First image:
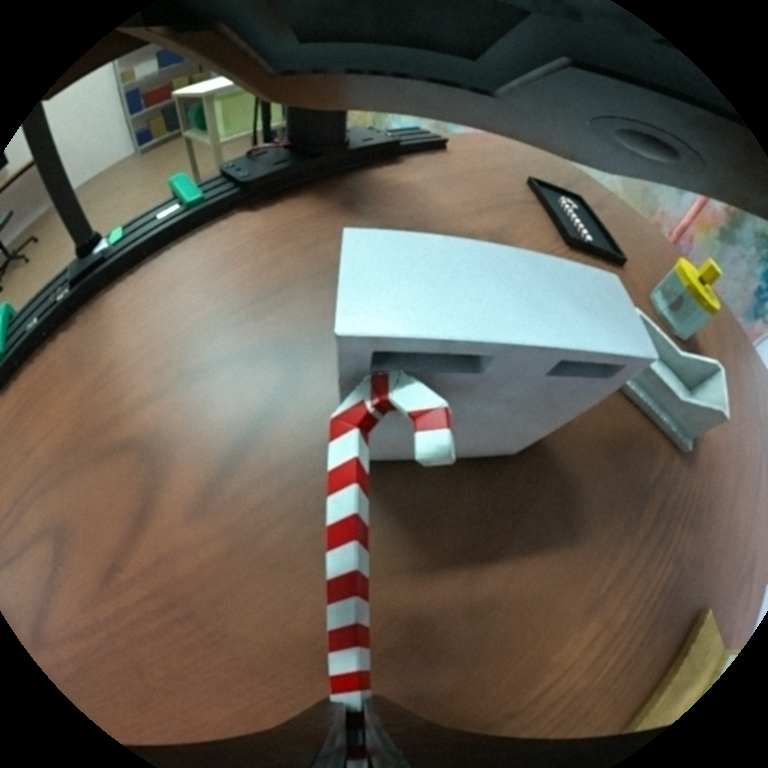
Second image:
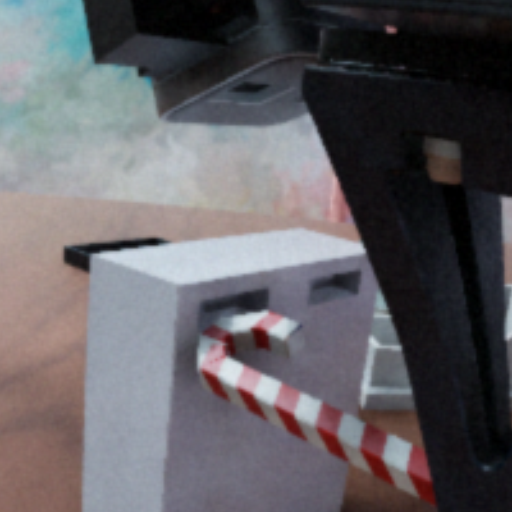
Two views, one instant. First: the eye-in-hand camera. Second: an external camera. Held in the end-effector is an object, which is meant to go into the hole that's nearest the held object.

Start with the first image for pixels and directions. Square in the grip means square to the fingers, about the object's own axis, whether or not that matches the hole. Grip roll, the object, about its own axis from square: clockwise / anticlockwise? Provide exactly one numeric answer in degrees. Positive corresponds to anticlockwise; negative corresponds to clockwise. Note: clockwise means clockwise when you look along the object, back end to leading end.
+25
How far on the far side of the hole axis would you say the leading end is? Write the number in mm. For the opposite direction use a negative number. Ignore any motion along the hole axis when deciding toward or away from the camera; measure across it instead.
+3.2
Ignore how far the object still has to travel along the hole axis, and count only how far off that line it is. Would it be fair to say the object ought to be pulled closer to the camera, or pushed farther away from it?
pulled
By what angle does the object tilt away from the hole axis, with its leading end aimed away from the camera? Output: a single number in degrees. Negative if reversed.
-2
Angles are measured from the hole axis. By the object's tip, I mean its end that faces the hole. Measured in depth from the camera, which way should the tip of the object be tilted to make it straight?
Away from the camera
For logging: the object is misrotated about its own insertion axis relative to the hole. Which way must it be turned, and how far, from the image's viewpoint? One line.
clockwise 25 degrees
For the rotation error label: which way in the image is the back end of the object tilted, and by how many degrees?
Left, 2°
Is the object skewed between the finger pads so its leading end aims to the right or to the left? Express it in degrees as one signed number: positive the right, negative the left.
0
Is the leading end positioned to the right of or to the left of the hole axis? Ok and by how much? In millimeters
9.6 mm left
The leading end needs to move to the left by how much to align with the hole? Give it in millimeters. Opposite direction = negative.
-9.6
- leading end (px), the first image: [389, 377]
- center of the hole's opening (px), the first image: [433, 363]
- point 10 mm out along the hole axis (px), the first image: [438, 407]
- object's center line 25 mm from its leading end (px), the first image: [390, 496]
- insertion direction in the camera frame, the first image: [-0.03, -0.89, 0.45]
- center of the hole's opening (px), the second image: [235, 309]
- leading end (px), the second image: [211, 336]
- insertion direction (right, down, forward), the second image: [-0.73, -0.28, 0.62]
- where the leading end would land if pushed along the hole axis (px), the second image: [208, 335]
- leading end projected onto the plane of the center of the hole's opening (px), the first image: [388, 374]
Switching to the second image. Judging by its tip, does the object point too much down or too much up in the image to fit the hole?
up
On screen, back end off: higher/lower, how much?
Lower, 3°
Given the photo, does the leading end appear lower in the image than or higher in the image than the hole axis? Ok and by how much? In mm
8.2 mm lower
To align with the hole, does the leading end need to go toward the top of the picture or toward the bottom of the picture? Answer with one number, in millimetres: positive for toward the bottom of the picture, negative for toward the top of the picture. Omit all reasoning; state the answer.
-8.2
